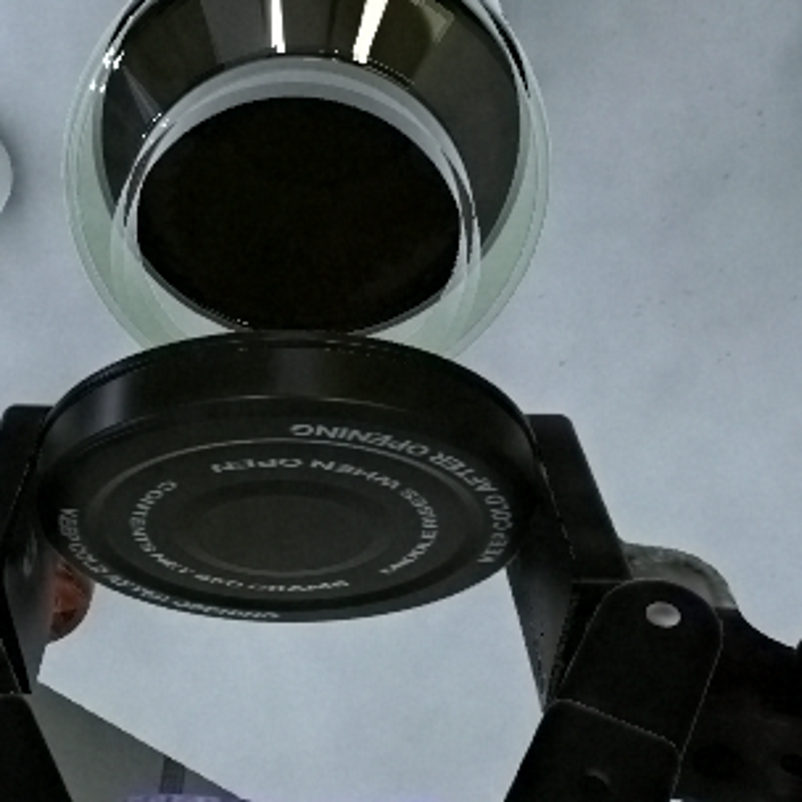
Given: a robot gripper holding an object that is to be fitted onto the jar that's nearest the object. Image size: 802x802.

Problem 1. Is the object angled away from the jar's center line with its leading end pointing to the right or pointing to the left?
left
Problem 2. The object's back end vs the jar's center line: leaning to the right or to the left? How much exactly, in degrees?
5° right
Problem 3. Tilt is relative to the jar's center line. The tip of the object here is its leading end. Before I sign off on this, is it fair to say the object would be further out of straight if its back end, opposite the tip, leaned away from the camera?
Yes
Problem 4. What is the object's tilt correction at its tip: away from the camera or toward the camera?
The tip needs 26° away from the camera.
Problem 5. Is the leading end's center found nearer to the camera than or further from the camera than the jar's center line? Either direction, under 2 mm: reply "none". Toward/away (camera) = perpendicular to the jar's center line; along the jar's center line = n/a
further
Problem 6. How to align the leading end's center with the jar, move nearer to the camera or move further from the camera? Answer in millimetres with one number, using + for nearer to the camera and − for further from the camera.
10.4
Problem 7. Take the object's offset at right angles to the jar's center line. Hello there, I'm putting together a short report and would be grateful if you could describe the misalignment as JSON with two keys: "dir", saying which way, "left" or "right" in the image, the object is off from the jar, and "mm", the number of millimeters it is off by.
{"dir": "right", "mm": 1.9}
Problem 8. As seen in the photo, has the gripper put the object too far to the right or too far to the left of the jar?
It has put it too far to the right.
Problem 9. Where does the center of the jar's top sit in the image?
(292, 271)
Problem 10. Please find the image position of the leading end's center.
(283, 472)
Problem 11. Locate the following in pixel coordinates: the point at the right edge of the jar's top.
(479, 289)
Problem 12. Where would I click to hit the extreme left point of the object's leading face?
(39, 464)
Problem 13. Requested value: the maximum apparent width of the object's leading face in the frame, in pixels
498
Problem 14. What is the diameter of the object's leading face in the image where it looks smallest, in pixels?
242
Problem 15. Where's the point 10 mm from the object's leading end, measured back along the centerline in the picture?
(282, 538)
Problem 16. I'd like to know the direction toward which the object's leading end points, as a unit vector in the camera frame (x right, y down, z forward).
[0.03, -0.89, 0.46]
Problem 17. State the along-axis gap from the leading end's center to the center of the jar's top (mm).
42.2
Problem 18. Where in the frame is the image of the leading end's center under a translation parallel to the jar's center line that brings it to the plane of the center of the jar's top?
(297, 329)
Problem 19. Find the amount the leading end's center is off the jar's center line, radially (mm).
10.6
